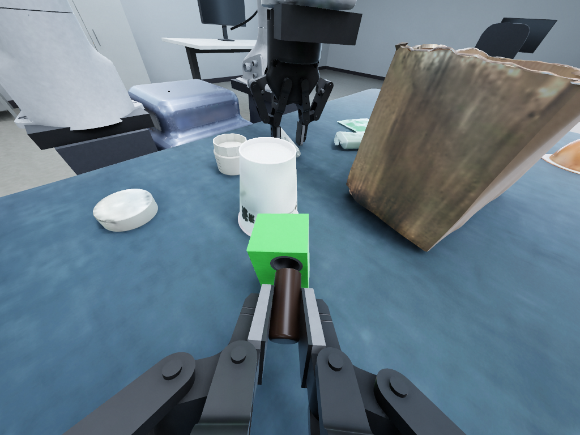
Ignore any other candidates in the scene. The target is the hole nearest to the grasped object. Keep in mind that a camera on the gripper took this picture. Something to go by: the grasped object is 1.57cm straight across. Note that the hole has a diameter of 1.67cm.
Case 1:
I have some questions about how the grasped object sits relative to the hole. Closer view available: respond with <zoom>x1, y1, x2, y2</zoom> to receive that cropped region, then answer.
<zoom>220, 240, 350, 370</zoom>
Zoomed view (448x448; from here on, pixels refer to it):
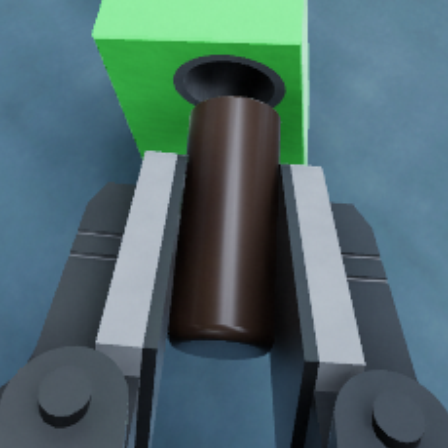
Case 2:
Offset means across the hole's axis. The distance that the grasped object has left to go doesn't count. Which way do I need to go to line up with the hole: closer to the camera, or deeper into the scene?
Deeper into the scene.
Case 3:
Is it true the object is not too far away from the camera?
Yes
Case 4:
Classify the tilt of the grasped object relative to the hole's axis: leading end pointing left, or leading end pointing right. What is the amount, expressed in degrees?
left, 2°
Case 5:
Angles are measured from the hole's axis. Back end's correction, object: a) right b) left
b
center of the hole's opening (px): (229, 86)
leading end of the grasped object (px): (235, 117)
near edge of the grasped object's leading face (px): (238, 95)
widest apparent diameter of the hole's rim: 91 px
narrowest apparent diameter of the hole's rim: 48 px
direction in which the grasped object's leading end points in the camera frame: [0.06, -0.72, 0.69]
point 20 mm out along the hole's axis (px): (216, 196)
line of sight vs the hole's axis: 59°
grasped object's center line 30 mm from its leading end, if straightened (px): (214, 313)
